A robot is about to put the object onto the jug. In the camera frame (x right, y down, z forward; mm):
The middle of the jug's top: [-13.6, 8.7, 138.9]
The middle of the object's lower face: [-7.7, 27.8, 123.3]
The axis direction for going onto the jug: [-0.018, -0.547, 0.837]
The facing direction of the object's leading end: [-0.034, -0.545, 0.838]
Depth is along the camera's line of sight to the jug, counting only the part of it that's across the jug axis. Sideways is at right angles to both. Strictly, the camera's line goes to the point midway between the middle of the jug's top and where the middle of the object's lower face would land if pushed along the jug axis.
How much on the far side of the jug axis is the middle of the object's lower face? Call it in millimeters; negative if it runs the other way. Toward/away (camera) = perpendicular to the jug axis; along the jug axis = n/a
6.8
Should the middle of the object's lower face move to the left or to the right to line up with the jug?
Left
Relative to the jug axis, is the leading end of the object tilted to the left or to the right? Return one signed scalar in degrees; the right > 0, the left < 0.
-1
